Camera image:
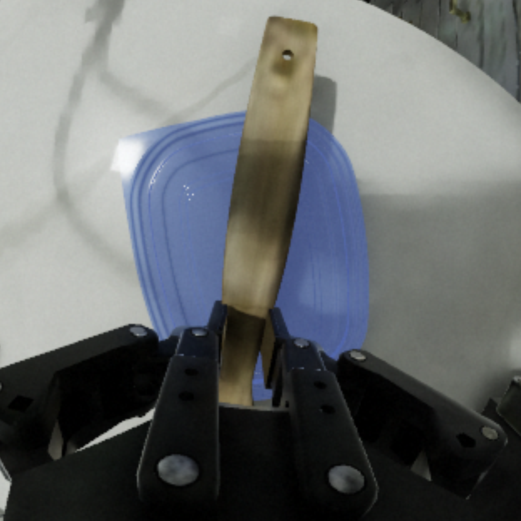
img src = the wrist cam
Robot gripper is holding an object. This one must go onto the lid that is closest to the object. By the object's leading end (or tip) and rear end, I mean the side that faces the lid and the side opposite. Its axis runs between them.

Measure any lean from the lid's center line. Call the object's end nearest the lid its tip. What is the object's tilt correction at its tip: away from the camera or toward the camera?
The tip needs 5° away from the camera.

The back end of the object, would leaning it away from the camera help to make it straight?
No

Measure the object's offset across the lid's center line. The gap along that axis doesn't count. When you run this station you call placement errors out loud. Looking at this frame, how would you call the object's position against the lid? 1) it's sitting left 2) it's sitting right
1

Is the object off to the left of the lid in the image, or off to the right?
It's off to the left.

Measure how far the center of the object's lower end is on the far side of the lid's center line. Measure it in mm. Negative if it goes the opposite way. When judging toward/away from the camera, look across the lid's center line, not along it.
15.1

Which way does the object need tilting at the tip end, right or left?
Left

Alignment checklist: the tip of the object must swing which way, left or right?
left
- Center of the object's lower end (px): (236, 310)
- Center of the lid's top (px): (254, 269)
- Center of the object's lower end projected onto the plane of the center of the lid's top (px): (237, 298)
